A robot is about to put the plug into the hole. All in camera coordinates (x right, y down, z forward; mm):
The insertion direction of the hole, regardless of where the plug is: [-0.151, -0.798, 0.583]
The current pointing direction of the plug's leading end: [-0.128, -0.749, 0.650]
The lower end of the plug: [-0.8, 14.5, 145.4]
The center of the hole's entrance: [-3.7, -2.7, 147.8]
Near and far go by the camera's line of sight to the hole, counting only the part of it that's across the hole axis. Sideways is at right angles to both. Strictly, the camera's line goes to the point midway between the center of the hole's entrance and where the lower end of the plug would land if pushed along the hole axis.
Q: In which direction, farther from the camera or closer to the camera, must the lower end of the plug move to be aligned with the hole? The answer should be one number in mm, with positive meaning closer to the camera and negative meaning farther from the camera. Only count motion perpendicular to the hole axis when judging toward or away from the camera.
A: 8
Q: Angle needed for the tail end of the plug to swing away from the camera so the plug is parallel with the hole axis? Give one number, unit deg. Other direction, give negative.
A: 5
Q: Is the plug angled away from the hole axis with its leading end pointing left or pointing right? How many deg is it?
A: right, 1°
